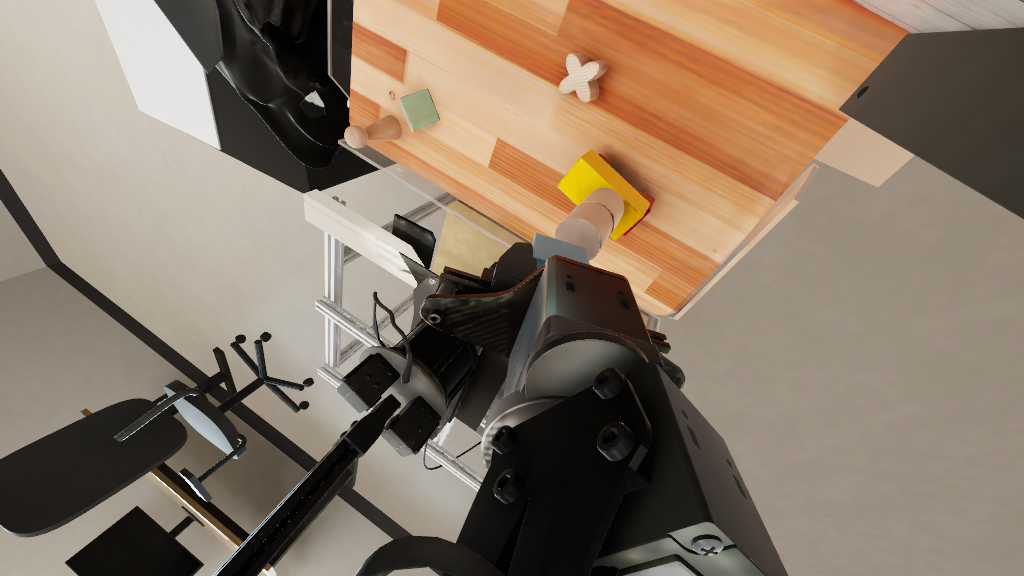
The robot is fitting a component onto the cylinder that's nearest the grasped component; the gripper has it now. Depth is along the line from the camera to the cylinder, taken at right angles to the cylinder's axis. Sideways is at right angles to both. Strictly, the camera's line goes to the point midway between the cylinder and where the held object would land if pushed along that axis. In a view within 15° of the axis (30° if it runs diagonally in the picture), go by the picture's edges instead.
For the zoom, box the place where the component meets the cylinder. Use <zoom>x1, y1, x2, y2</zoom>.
<zoom>520, 190, 650, 320</zoom>
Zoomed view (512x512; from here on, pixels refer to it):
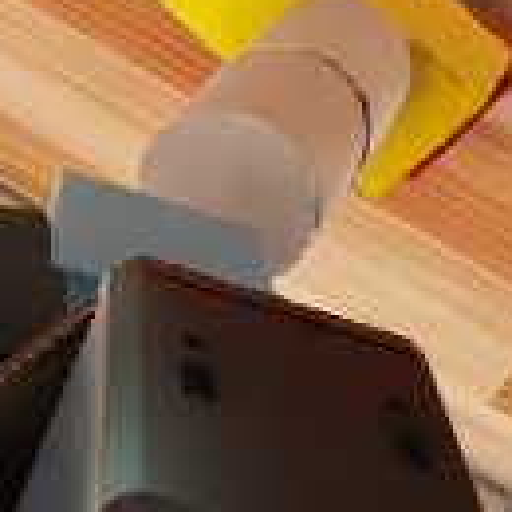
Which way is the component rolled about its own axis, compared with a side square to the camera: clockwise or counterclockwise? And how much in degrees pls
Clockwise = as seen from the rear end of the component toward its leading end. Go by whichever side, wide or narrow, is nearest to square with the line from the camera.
clockwise, 19 deg
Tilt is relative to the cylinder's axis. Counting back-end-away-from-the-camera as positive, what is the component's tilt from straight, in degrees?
-11 degrees
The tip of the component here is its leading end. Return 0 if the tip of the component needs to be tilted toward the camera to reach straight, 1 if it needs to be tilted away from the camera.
0
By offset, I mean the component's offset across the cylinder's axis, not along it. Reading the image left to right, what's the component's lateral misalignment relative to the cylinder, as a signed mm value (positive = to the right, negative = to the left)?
-3.5 mm
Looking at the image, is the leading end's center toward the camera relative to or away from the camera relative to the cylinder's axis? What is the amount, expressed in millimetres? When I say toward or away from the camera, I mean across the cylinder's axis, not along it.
away, 3.9 mm
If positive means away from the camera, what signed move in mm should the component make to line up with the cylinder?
-3.9 mm
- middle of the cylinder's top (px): (223, 202)
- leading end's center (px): (126, 290)
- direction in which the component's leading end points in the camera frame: [0.10, -0.53, 0.84]
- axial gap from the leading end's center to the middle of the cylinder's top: 28.6 mm
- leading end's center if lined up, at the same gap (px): (160, 286)
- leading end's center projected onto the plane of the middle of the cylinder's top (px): (192, 206)
